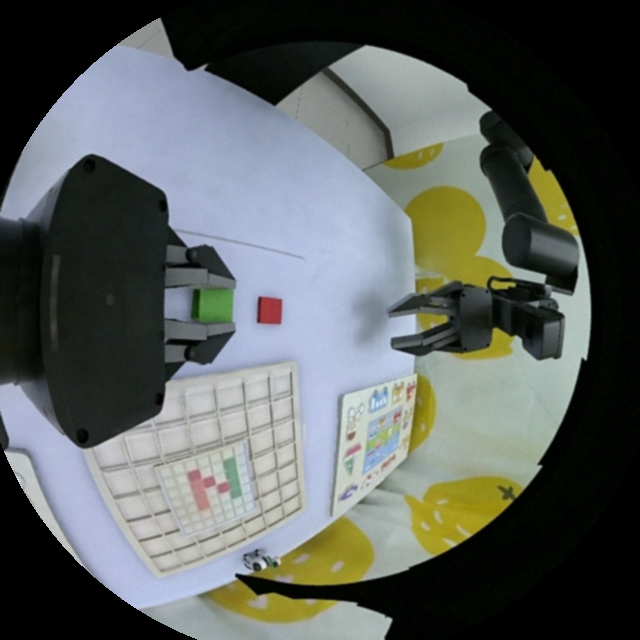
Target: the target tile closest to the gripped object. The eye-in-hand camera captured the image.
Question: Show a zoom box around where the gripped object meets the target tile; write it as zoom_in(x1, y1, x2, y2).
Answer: zoom_in(170, 250, 270, 350)
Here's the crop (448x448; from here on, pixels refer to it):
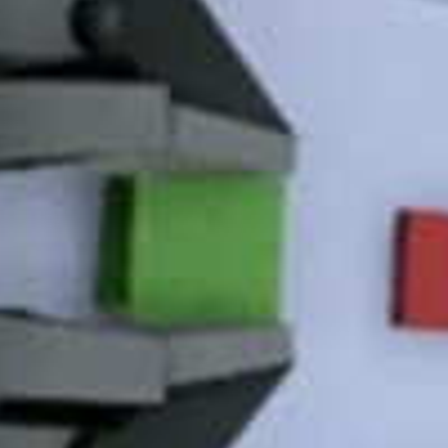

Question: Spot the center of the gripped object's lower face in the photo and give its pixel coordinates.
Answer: (205, 252)

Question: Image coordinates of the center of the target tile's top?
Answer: (167, 239)

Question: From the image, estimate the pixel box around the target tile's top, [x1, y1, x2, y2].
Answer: [96, 160, 236, 315]

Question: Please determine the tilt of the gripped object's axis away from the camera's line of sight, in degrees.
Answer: 7°

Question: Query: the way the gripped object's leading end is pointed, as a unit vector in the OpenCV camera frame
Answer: [-0.54, -0.03, 0.84]

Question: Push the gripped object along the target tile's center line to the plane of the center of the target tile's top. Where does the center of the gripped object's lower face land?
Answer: (167, 257)

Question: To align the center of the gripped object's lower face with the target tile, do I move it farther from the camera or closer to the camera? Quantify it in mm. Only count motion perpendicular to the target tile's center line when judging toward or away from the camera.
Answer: Farther, 1 mm

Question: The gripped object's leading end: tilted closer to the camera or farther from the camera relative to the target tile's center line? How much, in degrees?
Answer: Farther, 15°
